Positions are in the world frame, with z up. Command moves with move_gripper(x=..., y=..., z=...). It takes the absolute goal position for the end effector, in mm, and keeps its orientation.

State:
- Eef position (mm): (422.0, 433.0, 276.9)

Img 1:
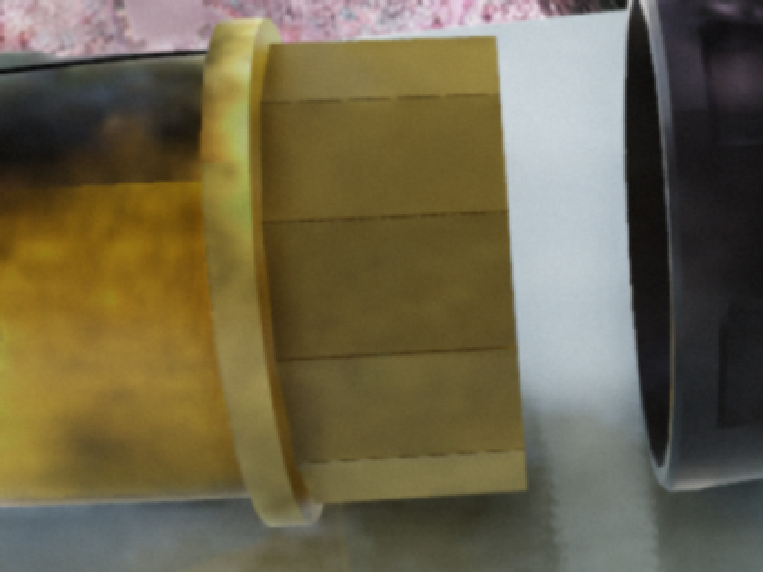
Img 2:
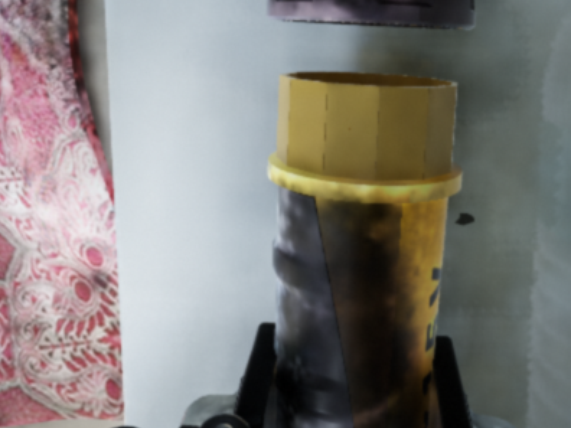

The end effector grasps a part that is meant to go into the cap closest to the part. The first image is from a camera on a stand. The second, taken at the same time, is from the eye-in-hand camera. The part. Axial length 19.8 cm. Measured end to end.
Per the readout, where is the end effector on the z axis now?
276.9 mm
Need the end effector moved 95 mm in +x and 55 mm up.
move_gripper(x=517.0, y=433.0, z=331.9)
